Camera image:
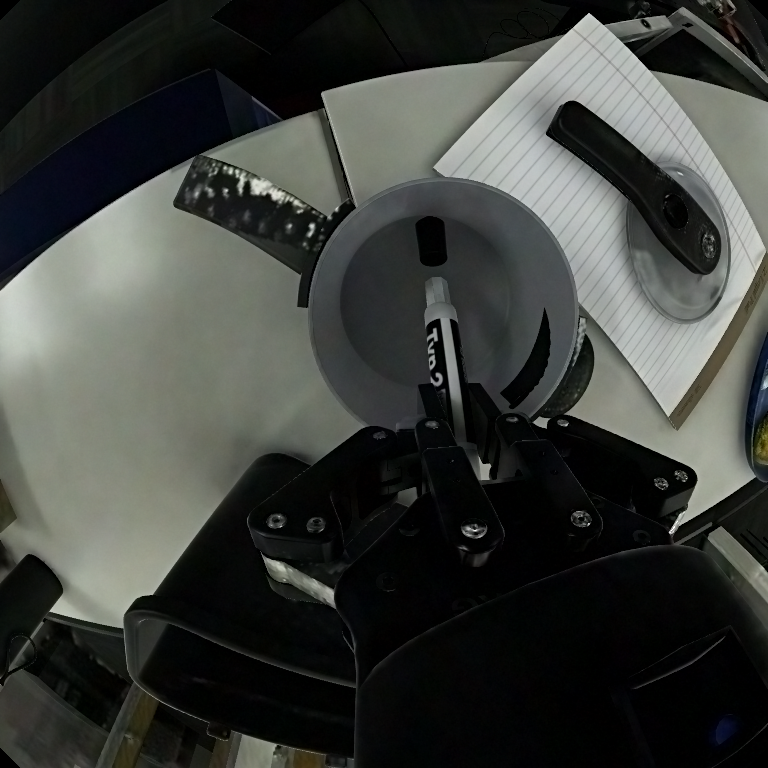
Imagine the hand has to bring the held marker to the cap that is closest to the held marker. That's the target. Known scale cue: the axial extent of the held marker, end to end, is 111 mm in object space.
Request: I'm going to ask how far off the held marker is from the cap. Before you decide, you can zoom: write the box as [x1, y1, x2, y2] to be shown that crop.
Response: [340, 240, 500, 400]
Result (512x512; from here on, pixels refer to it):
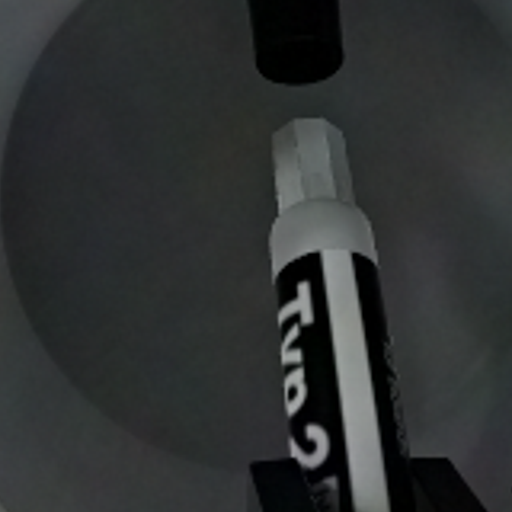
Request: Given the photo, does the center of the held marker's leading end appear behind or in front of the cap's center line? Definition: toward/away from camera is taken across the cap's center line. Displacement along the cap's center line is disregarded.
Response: behind
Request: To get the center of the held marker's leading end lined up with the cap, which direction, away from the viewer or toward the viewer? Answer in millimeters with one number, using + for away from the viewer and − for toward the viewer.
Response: -3.7
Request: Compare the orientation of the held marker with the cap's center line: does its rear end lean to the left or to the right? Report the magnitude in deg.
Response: right, 2.3°
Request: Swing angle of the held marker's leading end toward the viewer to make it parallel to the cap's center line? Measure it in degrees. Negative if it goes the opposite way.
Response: +12.6
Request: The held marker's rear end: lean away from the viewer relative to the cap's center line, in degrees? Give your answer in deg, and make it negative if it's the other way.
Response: -12.6
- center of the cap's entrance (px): (299, 62)
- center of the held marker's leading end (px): (306, 142)
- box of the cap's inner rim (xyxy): [262, 41, 337, 82]
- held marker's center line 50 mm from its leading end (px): (341, 387)
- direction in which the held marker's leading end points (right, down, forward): [-0.03, -0.88, 0.46]
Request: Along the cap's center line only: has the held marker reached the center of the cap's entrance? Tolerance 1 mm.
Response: no
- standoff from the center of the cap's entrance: 14.6 mm
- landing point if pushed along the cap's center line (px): (299, 73)
